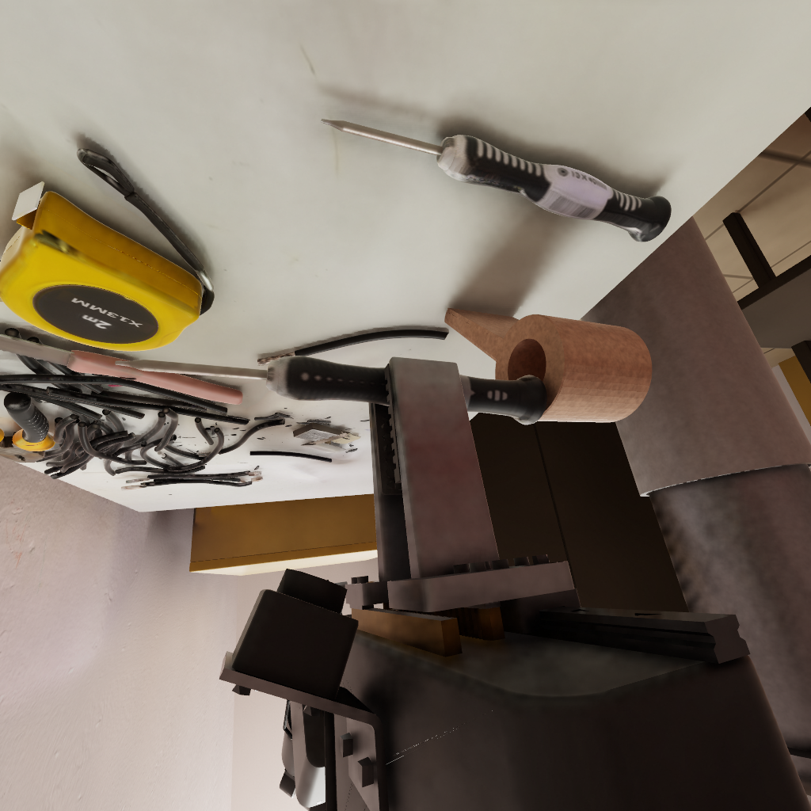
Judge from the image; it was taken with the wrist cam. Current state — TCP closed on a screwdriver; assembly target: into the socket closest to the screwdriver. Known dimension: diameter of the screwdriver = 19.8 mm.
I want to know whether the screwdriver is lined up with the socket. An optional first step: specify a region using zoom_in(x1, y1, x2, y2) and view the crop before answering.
zoom_in(380, 260, 630, 510)
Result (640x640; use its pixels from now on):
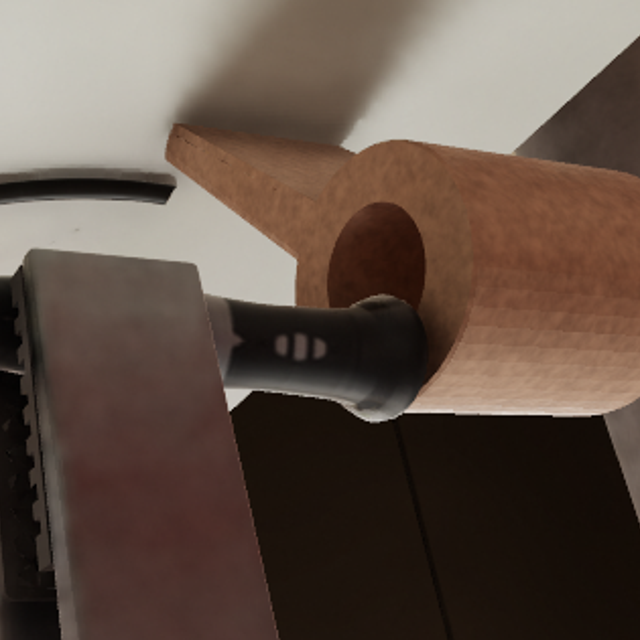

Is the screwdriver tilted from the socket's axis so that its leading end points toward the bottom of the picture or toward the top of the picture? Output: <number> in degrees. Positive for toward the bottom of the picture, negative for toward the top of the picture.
2.3

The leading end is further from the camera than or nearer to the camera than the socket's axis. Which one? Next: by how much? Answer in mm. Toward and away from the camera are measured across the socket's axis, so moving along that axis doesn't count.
nearer, 7.1 mm

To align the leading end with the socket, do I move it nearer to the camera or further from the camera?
further

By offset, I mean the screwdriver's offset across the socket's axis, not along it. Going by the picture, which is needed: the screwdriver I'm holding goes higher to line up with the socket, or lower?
higher

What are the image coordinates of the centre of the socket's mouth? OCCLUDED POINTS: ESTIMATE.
(373, 276)

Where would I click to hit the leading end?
(391, 359)

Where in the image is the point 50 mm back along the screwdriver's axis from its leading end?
(98, 331)

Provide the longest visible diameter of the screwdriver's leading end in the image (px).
123 px

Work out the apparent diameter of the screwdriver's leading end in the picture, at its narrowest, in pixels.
81 px

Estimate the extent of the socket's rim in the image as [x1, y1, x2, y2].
[327, 201, 425, 350]

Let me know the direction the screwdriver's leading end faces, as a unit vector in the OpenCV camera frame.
[0.93, 0.07, 0.37]

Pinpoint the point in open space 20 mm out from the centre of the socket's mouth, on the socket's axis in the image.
(268, 267)

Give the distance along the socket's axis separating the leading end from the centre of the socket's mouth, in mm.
0.8 mm

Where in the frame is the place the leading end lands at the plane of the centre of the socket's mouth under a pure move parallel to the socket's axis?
(395, 359)

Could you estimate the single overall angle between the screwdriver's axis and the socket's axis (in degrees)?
2.5 degrees
